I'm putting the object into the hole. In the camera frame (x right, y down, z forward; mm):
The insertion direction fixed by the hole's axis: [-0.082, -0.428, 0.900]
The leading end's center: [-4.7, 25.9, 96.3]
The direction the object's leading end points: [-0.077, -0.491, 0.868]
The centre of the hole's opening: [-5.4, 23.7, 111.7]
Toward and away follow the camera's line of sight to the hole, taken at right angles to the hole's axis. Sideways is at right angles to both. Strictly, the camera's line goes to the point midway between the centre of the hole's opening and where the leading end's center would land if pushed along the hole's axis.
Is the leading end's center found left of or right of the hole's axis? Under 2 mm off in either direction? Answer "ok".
ok
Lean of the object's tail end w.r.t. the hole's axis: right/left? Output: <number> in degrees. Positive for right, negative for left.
-0.4
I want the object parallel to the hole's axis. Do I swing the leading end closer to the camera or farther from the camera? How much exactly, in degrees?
farther, 4.0 degrees
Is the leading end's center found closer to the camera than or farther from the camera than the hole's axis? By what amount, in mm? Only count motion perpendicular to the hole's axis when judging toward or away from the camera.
closer, 5 mm
